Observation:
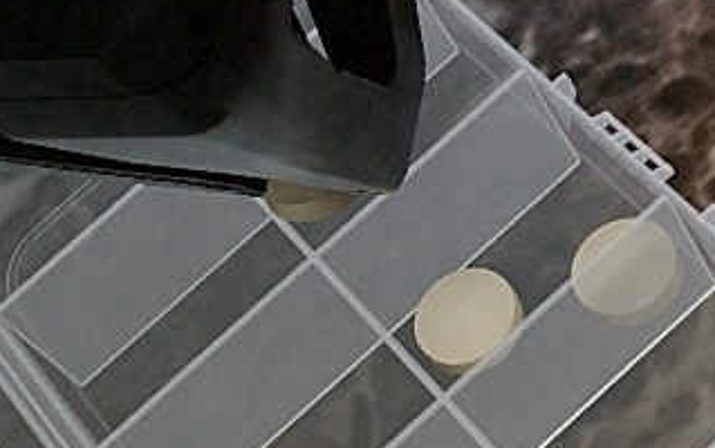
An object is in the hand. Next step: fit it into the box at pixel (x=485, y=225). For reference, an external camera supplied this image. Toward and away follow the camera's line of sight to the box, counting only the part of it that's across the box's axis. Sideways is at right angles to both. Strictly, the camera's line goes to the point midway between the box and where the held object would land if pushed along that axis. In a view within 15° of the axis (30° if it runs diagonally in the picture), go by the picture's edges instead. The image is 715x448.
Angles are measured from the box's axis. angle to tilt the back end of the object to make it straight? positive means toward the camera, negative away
+8°
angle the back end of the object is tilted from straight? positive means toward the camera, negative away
-8°
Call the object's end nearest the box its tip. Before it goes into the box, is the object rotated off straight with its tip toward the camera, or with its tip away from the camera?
It's rotated with its tip toward the camera.
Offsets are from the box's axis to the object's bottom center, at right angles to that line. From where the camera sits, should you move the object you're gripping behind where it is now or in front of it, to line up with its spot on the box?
In front
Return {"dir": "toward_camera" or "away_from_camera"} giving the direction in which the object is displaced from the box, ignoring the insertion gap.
{"dir": "away_from_camera"}
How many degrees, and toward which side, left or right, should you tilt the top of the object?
9 degrees, left
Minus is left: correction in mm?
11 mm
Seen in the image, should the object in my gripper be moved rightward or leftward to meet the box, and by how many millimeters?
Rightward, 11 mm
